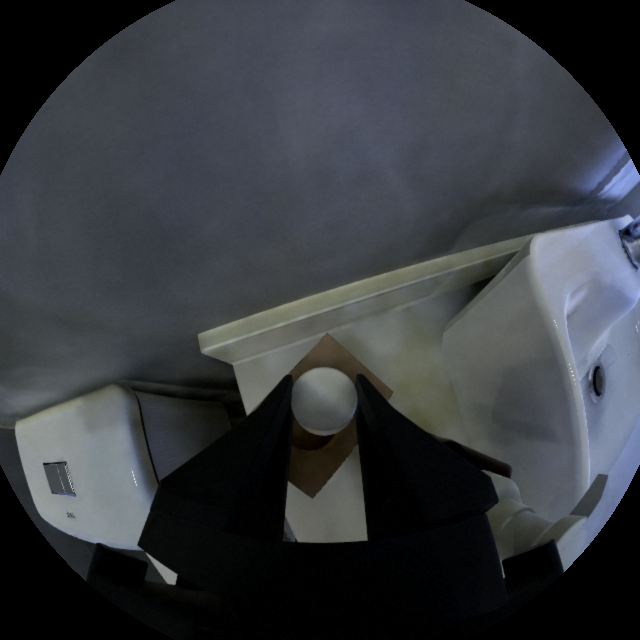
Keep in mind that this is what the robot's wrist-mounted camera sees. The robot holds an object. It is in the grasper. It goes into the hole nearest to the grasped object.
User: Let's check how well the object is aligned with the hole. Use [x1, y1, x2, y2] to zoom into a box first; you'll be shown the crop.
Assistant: [240, 340, 400, 500]
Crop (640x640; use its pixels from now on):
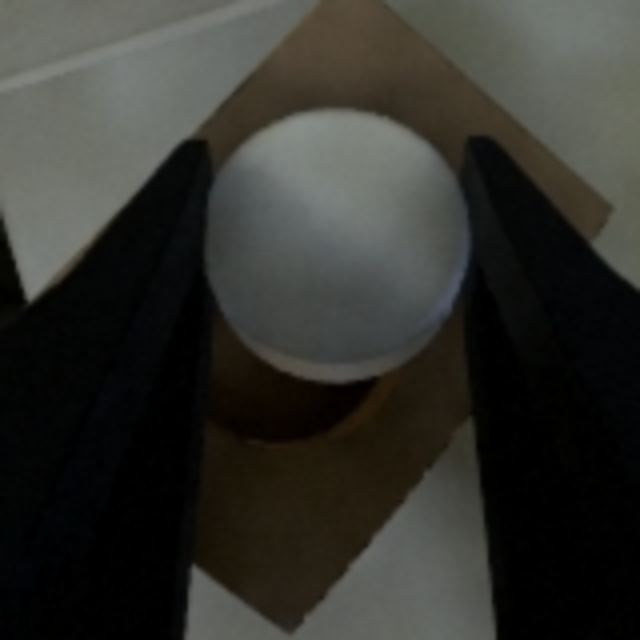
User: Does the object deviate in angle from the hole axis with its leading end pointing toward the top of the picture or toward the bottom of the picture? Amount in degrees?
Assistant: down, 9°
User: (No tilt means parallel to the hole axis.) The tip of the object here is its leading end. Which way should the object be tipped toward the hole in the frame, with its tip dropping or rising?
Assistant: rising
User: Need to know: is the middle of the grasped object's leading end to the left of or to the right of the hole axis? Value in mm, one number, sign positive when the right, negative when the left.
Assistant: 1.7
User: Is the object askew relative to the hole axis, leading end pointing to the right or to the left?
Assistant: right
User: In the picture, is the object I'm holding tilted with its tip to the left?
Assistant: No
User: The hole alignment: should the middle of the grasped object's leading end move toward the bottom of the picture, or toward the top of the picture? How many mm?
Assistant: down, 8.1 mm
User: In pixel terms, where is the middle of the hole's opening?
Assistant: [290, 329]
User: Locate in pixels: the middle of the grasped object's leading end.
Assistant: [336, 262]
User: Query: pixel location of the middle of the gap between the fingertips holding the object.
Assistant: [337, 177]
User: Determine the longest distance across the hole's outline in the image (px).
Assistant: 241 px
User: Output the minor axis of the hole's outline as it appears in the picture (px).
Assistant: 237 px
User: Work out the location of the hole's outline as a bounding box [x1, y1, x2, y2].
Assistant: [168, 210, 407, 448]
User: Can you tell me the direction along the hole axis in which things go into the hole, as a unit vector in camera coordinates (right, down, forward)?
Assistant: [-0.25, 0.42, 0.87]
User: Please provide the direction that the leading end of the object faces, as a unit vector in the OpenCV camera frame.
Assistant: [0.02, 0.57, 0.82]
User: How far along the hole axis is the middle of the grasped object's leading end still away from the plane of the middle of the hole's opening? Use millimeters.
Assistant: Can't tell exactly when looking along the axis: roughly 5 to 20 mm. A side view would help.
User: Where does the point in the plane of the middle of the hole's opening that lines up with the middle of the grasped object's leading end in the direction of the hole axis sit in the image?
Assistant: [303, 273]
